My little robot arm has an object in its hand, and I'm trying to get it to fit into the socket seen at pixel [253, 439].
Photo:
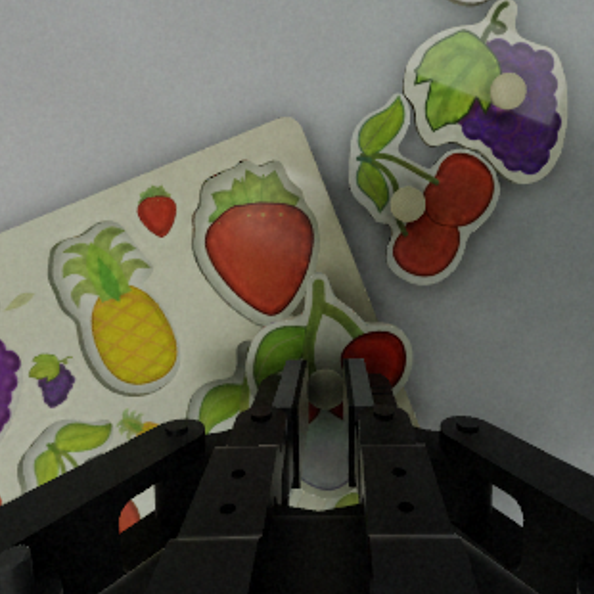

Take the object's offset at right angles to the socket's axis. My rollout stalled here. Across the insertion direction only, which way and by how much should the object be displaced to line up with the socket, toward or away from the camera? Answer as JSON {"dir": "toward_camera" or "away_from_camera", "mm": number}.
{"dir": "away_from_camera", "mm": 36.1}
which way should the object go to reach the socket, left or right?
left
